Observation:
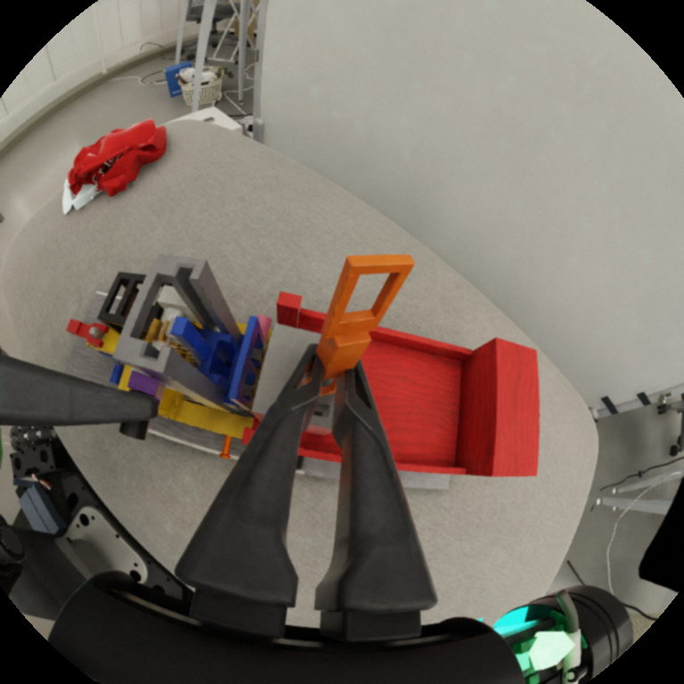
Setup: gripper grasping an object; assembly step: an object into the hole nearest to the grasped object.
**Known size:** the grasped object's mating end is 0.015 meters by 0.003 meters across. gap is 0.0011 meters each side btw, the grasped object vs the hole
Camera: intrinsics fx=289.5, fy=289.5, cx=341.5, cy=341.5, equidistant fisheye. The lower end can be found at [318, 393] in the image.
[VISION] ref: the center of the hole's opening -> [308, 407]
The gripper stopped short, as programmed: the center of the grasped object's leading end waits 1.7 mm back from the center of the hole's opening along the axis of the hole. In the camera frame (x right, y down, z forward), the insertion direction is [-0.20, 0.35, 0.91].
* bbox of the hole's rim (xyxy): [286, 396, 330, 417]
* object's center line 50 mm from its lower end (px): [352, 323]
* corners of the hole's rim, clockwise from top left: [289, 396], [330, 405], [328, 417], [286, 408]
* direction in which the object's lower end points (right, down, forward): [-0.24, 0.51, 0.82]
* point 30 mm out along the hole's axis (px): [317, 393]
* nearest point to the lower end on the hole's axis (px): [309, 406]
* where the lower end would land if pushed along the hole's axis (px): [317, 394]
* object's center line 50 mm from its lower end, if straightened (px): [343, 354]
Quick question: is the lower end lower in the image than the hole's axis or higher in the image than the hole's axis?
higher
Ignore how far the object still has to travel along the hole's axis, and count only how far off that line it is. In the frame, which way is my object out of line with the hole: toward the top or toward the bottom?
top
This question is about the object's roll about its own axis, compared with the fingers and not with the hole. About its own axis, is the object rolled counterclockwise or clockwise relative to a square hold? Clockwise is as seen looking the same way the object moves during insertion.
counterclockwise
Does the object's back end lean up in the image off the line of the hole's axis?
yes
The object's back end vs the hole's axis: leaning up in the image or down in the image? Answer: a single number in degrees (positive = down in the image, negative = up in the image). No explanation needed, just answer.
-10.4
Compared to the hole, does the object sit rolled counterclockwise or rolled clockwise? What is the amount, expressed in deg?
counterclockwise, 26.7 degrees
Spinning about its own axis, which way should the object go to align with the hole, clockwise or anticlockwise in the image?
It should go clockwise.
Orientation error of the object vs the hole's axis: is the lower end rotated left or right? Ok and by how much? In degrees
left, 3.0 degrees
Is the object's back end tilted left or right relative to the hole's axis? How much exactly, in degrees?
right, 3.0 degrees
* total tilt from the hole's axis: 10.8 degrees
